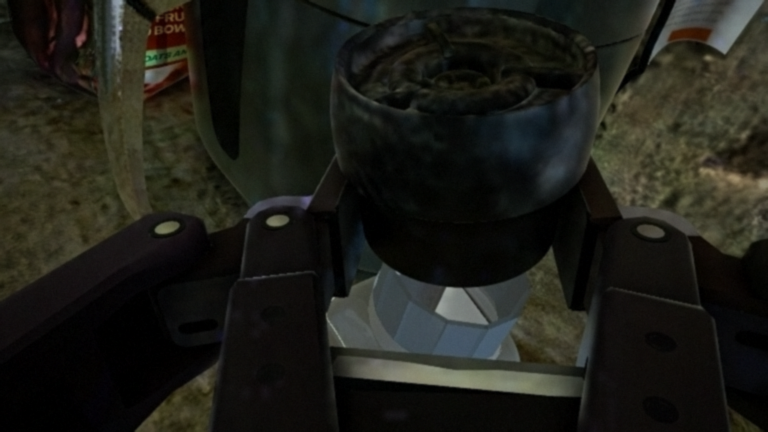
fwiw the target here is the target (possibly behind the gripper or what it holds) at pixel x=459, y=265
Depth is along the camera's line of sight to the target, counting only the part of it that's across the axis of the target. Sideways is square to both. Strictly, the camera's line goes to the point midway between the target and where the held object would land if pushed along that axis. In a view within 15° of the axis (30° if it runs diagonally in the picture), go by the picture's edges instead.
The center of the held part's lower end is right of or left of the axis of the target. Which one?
left

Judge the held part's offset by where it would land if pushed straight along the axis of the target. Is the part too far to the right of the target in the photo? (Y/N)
N

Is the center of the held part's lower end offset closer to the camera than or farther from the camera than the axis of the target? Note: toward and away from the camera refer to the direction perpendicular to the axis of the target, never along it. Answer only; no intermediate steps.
closer

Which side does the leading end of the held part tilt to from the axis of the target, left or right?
right

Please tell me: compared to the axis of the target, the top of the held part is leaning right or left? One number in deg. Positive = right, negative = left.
-15

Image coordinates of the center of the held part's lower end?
[456, 217]

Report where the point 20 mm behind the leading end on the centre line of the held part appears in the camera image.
[459, 149]

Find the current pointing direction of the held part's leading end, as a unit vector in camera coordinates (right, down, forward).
[0.07, 0.74, 0.66]

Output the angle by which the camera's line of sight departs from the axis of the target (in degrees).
46

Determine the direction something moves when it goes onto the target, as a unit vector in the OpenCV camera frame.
[-0.21, 0.72, 0.67]

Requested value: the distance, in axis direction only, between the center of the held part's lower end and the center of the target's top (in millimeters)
18.6

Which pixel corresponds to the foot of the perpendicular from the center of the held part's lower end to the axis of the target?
[482, 217]

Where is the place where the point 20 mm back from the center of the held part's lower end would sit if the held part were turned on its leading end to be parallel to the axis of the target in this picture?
[484, 152]

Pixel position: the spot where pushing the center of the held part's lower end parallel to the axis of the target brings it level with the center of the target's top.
[435, 266]

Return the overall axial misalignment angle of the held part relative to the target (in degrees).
16
